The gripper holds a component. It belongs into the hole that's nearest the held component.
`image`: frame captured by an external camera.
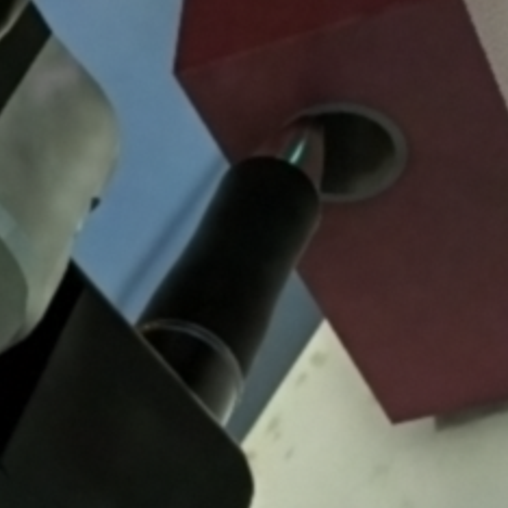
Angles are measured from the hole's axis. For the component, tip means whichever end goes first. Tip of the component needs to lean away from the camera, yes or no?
No
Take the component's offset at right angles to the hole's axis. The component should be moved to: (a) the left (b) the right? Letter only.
b
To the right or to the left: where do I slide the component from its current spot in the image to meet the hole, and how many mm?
To the right, 3.5 mm
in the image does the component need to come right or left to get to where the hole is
right
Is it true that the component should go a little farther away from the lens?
Yes
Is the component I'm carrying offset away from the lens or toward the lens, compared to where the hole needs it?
It's offset toward the lens.
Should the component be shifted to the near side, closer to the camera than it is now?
No
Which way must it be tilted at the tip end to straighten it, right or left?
left
